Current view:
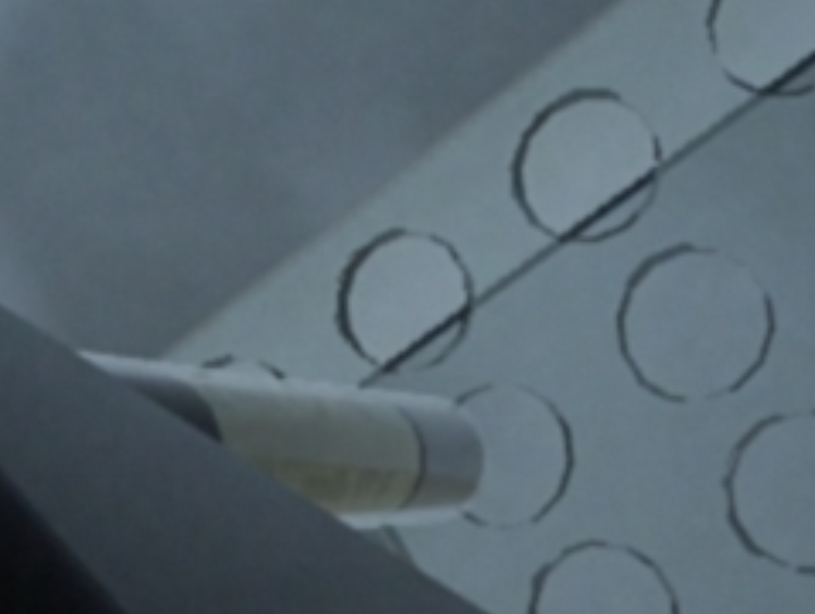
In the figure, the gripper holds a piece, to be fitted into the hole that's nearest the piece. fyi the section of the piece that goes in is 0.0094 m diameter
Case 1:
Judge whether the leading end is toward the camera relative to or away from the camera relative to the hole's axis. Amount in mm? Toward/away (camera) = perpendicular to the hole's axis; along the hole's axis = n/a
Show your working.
Leading end at (432, 460), hole at (497, 455)
Gap along the axis ≈ 10.6 mm
Pushed straight in, it lands at (478, 460)
Its miss has a component of 19.3 px away from the camera
Scale that way ≈ 11.62 px/mm
Offset = 19.3 / 11.62 = 1.7 mm
So: Away, 1.7 mm

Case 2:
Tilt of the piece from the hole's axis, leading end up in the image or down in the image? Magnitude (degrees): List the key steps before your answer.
Leading end at (432, 460)
20 mm back along its center line: (321, 456)
If it were straight, that would be at (321, 459)
The difference has a component of 3.1 px up in the image
At about 15.45 px/mm, that's 3.1 / 15.45 = 0.2 mm
Its rear end leans asin(0.2 / 20) = 1° that way, so its leading end points down in the image
So: Down, 1 degree
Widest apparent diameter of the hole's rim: 144 px
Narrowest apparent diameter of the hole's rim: 135 px
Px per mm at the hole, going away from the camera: 11.7
